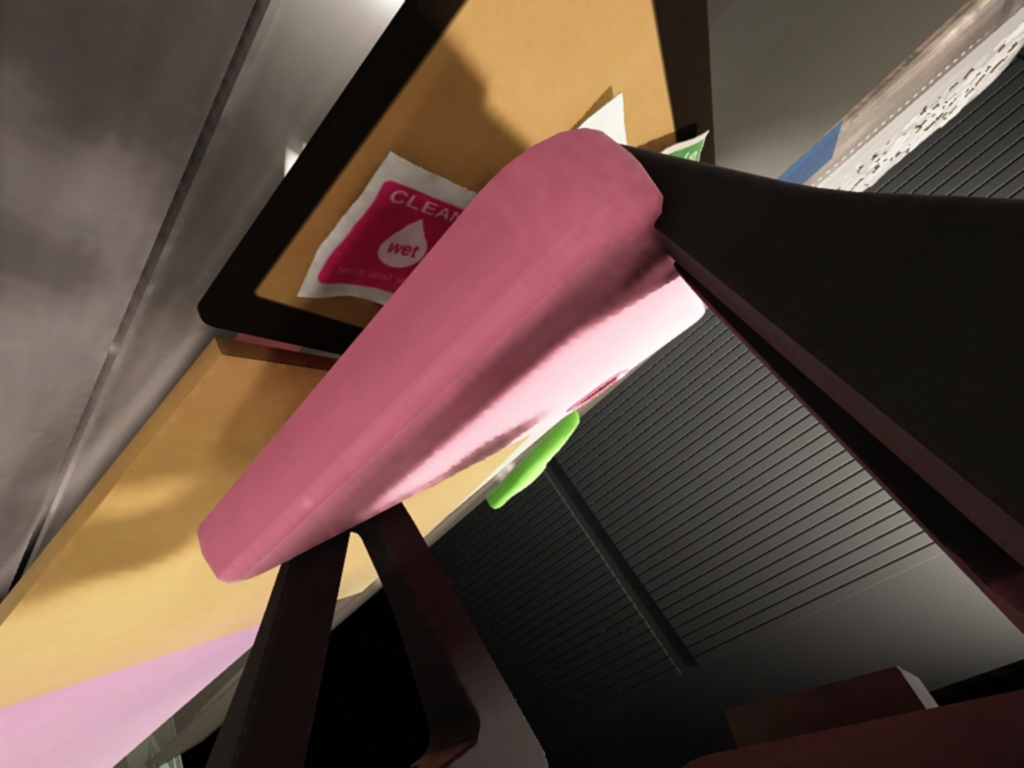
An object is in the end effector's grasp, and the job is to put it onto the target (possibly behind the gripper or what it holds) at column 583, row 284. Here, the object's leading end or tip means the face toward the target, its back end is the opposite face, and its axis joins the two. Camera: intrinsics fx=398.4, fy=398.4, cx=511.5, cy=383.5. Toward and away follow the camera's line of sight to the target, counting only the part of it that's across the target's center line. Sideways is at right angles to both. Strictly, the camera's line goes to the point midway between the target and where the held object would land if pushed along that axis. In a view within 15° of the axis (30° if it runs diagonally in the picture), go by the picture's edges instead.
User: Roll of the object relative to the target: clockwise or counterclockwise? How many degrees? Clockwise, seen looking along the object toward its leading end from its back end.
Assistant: Counterclockwise, 7°

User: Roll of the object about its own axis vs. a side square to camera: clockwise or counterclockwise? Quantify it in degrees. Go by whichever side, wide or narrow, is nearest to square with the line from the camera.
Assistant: Counterclockwise, 19°

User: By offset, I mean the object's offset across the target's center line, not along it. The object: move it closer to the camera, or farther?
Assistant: Farther

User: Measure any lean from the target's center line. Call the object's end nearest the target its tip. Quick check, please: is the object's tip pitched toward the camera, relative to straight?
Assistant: Yes

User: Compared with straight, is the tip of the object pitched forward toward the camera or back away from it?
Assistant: The tip is pitched forward toward the camera.
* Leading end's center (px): (550, 362)
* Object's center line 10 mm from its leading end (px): (570, 391)
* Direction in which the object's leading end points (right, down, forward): [-0.56, -0.81, 0.20]
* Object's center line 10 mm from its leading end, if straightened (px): (570, 389)
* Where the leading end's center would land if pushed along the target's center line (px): (513, 315)
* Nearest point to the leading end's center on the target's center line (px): (622, 326)
